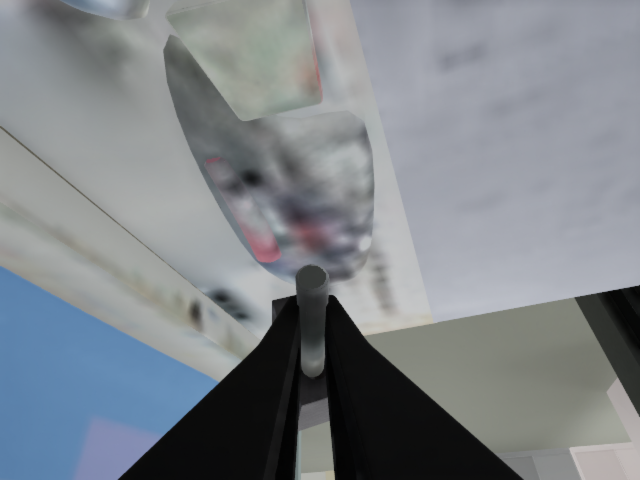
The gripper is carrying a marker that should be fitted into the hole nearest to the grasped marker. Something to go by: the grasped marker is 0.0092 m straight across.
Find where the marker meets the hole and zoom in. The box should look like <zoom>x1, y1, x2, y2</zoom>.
<zoom>260, 310, 360, 410</zoom>
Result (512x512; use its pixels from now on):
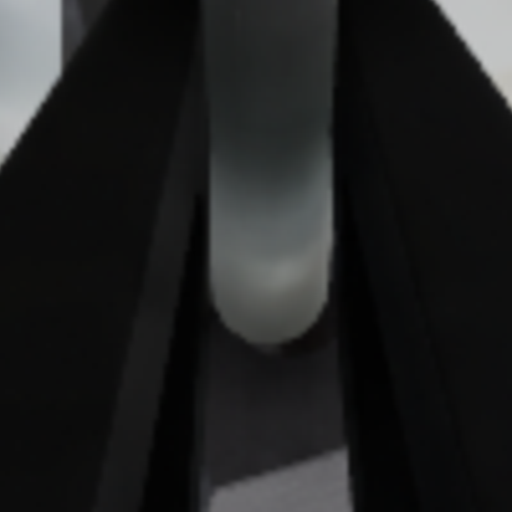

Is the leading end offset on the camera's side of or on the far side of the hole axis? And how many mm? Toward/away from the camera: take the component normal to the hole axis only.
0 mm

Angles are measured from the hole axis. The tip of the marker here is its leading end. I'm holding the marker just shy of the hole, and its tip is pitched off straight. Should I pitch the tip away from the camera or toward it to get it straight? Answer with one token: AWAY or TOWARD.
TOWARD

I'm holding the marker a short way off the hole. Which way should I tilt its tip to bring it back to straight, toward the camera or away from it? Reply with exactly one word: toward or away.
toward

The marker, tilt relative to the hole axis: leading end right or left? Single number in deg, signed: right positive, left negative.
4.8

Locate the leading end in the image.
(269, 289)

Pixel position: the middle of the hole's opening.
(288, 291)

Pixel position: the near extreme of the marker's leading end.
(255, 347)

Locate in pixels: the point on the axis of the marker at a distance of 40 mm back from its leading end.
(268, 55)

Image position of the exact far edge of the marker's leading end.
(283, 234)

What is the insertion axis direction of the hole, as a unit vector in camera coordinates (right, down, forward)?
[-0.10, 0.64, 0.76]

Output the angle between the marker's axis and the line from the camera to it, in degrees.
20.0°

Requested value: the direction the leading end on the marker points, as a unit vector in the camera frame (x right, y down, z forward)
[-0.01, 0.64, 0.77]

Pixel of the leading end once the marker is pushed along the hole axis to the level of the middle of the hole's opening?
(268, 292)

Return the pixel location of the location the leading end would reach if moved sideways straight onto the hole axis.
(289, 288)
